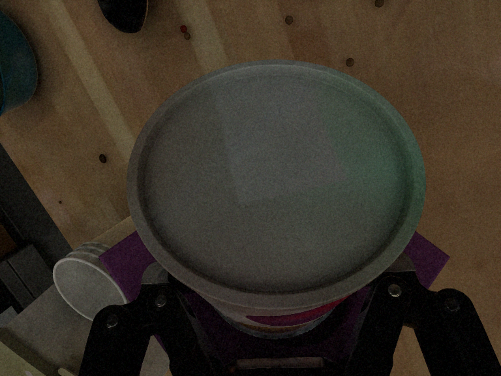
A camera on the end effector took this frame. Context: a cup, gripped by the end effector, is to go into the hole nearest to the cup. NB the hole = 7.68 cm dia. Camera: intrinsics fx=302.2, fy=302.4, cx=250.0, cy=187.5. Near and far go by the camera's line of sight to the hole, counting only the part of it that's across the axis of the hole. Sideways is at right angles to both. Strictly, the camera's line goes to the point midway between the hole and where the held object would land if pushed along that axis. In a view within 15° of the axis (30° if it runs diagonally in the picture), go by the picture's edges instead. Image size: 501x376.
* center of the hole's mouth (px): (290, 271)
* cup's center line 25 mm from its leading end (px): (272, 242)
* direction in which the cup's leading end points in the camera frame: [0.06, 0.50, 0.86]
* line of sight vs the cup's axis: 17°
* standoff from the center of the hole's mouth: 17 mm
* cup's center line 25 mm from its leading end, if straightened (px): (278, 238)
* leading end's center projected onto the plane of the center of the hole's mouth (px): (268, 270)
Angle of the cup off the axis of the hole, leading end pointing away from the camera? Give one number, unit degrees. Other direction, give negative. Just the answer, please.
7
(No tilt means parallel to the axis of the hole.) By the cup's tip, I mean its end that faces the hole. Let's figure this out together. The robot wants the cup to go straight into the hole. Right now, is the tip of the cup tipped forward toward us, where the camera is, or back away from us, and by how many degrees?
Back away from us, 7 degrees.
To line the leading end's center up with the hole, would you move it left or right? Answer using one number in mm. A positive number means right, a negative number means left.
11
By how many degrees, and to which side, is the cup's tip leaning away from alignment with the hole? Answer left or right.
4 degrees, right
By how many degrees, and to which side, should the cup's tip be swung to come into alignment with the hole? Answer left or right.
4 degrees, left
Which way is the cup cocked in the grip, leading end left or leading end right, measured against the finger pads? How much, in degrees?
2° left
